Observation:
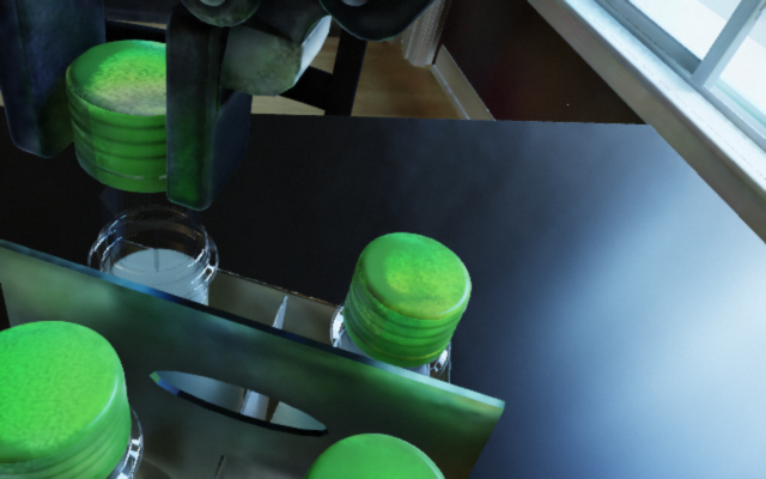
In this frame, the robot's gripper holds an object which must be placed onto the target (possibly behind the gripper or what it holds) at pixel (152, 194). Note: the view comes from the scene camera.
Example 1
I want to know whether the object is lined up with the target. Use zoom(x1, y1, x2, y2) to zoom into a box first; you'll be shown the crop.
zoom(0, 20, 280, 300)
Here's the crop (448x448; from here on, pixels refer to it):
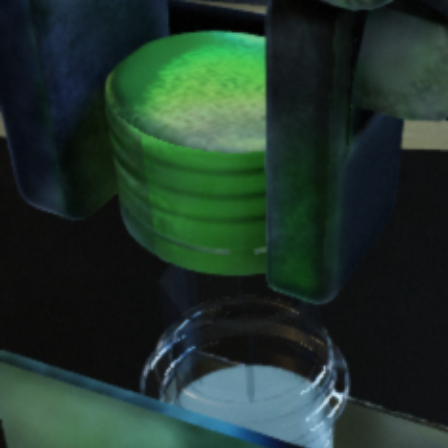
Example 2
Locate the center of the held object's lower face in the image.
[237, 208]
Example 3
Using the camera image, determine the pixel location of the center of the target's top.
[243, 278]
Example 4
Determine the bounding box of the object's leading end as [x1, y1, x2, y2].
[122, 149, 344, 277]
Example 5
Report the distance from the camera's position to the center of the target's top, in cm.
13.9 cm
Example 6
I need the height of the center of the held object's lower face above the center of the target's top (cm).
1.33
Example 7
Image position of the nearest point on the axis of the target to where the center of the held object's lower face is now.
[239, 199]
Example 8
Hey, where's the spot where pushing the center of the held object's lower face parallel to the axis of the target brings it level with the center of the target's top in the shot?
[241, 288]
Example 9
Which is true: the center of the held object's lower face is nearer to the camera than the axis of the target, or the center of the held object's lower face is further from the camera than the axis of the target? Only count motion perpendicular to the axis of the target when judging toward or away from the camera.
Nearer
